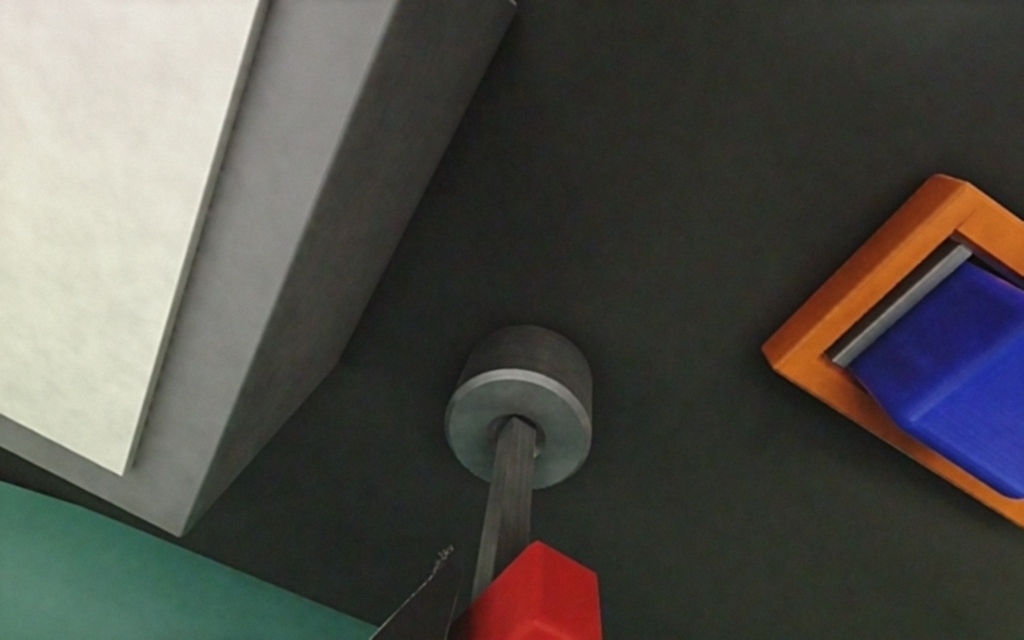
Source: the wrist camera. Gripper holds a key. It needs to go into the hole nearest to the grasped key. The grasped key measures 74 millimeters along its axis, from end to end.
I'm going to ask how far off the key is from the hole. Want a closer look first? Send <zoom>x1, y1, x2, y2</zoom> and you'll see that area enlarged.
<zoom>440, 360, 610, 530</zoom>
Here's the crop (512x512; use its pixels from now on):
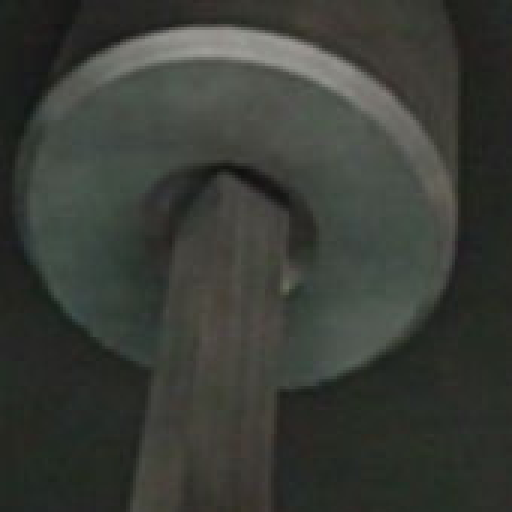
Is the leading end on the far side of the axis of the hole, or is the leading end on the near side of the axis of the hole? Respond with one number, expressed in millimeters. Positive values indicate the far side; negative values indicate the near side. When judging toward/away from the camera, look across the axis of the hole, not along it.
-4.3
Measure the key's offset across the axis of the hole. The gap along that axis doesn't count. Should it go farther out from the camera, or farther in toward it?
Farther out from the camera, 4.3 mm.
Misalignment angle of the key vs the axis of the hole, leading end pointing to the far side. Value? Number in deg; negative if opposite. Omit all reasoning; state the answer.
2
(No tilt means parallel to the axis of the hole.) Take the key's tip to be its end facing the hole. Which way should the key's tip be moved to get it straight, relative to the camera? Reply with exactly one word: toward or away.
toward
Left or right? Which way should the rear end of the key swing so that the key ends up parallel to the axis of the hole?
Left
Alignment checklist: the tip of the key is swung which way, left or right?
left
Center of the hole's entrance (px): (227,233)
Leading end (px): (233,214)
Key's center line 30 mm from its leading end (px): (206,448)
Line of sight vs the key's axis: 36°
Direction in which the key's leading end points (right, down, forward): [0.08, -0.40, 0.91]
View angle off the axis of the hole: 39°
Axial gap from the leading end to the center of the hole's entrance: 2.4 mm
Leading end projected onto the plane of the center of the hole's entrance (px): (237,198)
